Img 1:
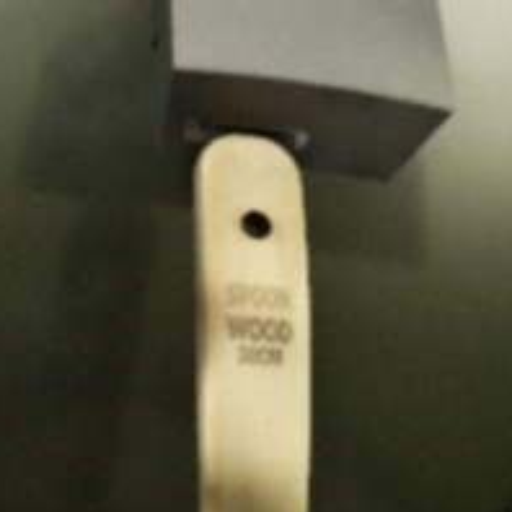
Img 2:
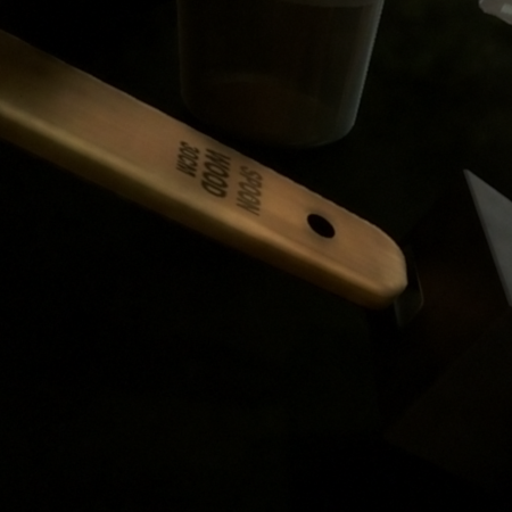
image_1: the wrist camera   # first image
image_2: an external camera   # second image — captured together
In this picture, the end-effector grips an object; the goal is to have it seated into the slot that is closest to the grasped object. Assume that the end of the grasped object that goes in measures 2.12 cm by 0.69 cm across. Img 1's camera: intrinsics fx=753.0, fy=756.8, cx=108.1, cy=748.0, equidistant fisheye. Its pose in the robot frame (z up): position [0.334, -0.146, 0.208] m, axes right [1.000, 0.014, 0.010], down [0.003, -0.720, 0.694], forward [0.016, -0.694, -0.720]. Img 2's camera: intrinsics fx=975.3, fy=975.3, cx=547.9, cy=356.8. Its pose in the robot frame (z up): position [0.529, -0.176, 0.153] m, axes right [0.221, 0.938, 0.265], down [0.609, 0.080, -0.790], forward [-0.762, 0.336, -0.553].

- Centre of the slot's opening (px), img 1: (246, 135)
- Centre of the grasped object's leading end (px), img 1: (245, 140)
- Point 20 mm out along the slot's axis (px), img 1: (249, 220)
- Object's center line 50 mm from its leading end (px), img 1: (254, 373)
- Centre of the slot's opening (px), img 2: (404, 285)
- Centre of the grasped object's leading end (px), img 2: (400, 282)
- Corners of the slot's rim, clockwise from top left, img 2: (410, 244), (423, 303), (398, 329), (387, 269)
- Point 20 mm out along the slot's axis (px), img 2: (322, 235)
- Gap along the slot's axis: 1.2 mm
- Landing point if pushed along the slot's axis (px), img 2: (404, 285)
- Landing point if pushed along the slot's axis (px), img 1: (244, 135)

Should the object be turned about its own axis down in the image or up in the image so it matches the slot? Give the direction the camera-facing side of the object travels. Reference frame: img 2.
Up

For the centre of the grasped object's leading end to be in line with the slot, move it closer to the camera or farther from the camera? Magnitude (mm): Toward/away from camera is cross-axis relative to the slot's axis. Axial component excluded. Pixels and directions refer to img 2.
Closer, 0.2 mm

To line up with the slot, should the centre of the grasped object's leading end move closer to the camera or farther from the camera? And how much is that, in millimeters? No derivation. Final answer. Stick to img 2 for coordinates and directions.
Closer, 0.2 mm

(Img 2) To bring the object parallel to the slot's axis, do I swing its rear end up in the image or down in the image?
Up

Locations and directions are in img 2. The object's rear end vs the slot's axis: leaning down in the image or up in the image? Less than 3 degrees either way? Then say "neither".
Down

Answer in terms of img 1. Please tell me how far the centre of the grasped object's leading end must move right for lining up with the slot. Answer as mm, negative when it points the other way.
0.2
